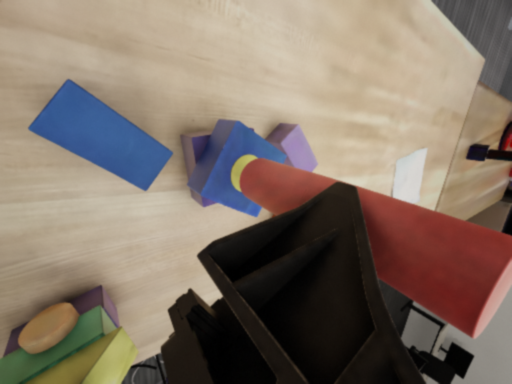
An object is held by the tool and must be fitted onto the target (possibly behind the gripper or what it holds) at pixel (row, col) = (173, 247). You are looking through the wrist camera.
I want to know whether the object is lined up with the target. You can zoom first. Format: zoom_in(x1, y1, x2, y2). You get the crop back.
zoom_in(210, 40, 500, 330)
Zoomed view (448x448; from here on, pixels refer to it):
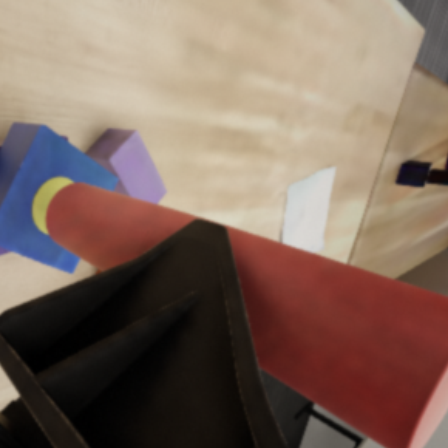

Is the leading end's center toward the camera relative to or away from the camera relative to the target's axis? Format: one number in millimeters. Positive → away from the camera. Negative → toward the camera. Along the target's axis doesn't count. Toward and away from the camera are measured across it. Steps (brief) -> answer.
Leading end at [75, 215], target at [58, 206]
Gap along the axis ≈ 32.6 mm
Pushed straight on, it lands at [45, 202]
Its miss has a component of 13.9 px toward the camera
Scale that way ≈ 1.29 px/mm
Offset = 13.9 / 1.29 = 10.8 mm
Answer: -10.8

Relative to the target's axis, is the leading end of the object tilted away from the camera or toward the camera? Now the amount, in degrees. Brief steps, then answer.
If it were straight, the object would be seen about 39° from end-on
It's seen about 36° from end-on
Its back end leans 39 - 36 = 3° toward the camera, so its leading end points away from the camera
Answer: 3° away

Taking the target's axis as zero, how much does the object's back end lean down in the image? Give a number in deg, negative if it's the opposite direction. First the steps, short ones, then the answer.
Leading end at [75, 215]
50 mm back along its center line: [135, 243]
If it were straight, that would be at [140, 241]
The difference has a component of 3.1 px down in the image
At about 2.24 px/mm, that's 3.1 / 2.24 = 1.4 mm
Its back end leans asin(1.4 / 50) = 2° that way, so its leading end points up in the image
Answer: 2
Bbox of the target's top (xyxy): [32, 177, 81, 235]
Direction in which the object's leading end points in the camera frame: [-0.52, -0.29, 0.80]
